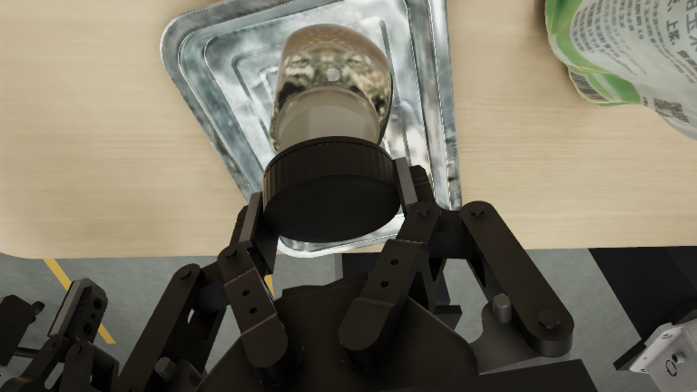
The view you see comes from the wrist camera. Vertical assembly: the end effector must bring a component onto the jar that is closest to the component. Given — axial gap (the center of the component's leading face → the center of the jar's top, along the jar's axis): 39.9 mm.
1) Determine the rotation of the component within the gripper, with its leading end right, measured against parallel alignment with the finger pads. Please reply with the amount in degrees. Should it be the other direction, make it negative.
0
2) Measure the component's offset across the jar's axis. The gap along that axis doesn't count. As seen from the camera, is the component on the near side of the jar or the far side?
near
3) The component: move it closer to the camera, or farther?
Farther
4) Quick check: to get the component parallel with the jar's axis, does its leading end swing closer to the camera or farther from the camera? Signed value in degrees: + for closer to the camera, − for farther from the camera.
-14
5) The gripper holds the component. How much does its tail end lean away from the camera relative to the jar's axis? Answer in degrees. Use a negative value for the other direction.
+14
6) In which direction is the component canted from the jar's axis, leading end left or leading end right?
Left
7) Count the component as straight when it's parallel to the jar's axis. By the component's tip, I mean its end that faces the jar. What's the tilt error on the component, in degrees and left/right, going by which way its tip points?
4° left
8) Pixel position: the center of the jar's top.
(328, 147)
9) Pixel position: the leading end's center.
(329, 178)
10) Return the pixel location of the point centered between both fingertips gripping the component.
(333, 191)
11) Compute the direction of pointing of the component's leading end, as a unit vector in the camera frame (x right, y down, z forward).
[-0.13, -0.85, 0.52]
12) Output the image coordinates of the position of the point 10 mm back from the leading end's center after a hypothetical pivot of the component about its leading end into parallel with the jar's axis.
(330, 192)
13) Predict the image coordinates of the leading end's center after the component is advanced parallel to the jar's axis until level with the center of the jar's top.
(327, 129)
